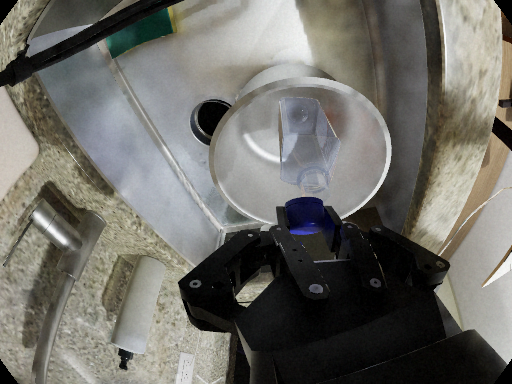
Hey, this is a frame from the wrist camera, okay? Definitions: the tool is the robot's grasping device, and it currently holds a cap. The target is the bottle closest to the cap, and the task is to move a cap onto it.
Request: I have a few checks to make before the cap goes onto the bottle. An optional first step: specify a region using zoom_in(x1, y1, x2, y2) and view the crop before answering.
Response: zoom_in(250, 140, 370, 260)
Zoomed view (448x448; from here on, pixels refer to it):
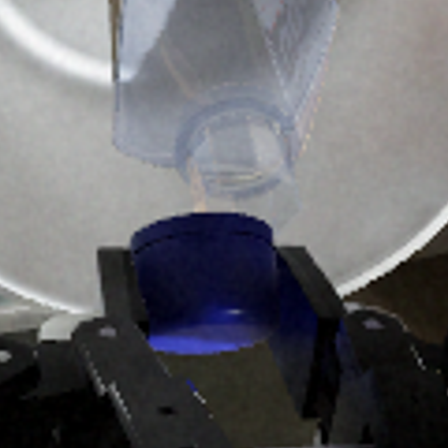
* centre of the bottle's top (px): (249, 209)
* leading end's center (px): (200, 240)
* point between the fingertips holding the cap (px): (198, 283)
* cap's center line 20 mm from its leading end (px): (207, 330)
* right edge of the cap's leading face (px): (273, 232)
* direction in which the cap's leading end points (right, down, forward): [0.01, -0.91, 0.42]
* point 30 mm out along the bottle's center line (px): (269, 313)
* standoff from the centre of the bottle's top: 11.6 mm
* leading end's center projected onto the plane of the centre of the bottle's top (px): (195, 203)
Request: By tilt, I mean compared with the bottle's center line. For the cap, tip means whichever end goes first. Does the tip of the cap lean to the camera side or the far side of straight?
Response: It leans to the camera side, by 21°.
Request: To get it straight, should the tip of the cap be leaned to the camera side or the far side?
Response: Lean it 21° to the far side.
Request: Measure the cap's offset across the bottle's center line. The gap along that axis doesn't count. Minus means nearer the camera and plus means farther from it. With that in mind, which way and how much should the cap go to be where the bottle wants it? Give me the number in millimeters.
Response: +5.2 mm
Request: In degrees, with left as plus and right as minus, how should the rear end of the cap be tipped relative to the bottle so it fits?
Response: -3°
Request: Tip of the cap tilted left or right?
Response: Right
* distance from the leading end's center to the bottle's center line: 13.0 mm
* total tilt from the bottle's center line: 21°
